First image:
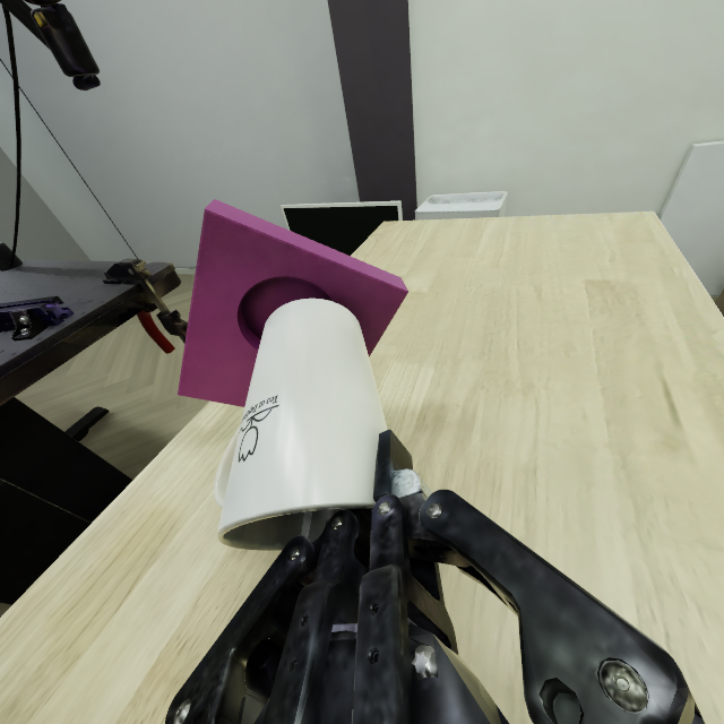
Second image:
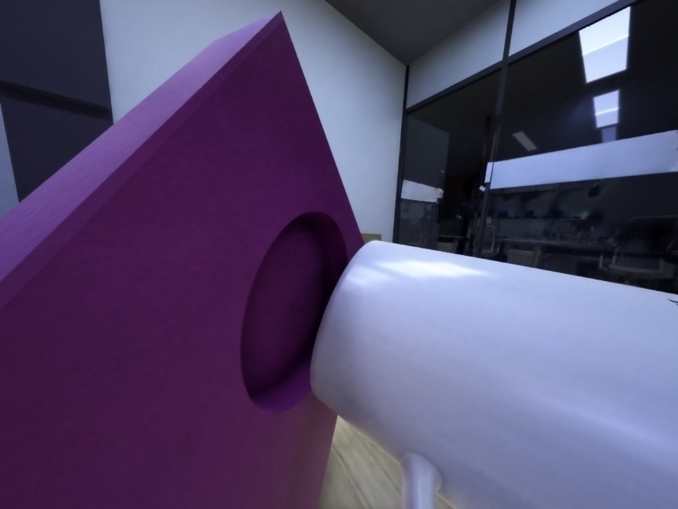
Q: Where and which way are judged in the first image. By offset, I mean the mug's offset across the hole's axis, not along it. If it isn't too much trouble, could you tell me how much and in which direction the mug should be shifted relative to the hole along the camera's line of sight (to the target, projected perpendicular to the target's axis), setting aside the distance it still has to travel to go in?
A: 2 mm toward the camera
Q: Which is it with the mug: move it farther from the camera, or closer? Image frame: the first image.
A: Move it closer to the camera, 2 mm.
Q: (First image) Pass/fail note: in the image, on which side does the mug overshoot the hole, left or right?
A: Right
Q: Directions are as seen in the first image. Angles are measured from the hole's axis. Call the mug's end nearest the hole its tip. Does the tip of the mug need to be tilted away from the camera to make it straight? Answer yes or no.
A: yes
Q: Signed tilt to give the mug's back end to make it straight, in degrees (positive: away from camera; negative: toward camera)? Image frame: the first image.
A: -11°
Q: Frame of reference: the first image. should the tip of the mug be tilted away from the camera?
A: yes
